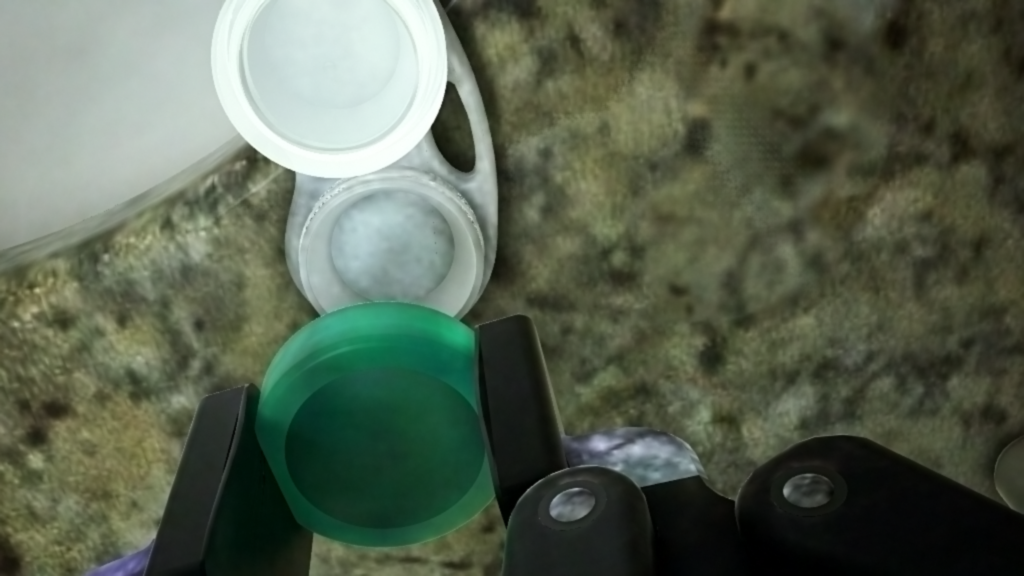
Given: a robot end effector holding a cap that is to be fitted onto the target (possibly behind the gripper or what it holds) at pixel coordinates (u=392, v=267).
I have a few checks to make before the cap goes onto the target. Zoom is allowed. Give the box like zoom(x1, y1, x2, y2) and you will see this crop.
zoom(60, 6, 630, 576)
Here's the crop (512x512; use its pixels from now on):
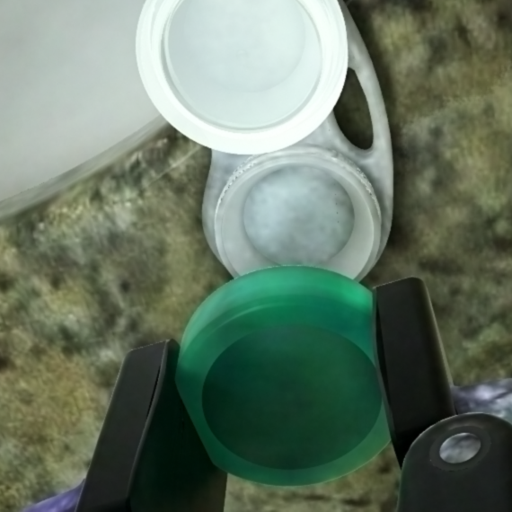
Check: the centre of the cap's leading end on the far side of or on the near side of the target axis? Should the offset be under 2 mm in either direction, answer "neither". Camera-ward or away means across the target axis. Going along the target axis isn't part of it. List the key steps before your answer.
Leading end at [292, 360], target at [298, 234]
Gap along the axis ≈ 28.2 mm
Pushed straight on, it lands at [297, 269]
Its miss has a component of 35.1 px to the far side
Scale that way ≈ 5.52 px/mm
Offset = 35.1 / 5.52 = 6.4 mm
Final answer: Far side
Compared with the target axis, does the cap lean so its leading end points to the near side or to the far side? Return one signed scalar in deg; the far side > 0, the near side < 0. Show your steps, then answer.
Leading end at [292, 360]
10 mm back along its center line: [292, 404]
If it were straight, that would be at [290, 401]
The difference has a component of 2.9 px to the far side
At about 6.43 px/mm, that's 2.9 / 6.43 = 0.5 mm
Its rear end leans asin(0.5 / 10) = 3° that way, so its leading end points to the near side
Final answer: -3
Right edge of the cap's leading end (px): [402, 363]
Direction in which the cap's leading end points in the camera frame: [-0.10, -0.48, 0.87]
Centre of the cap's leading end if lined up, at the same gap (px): [293, 320]
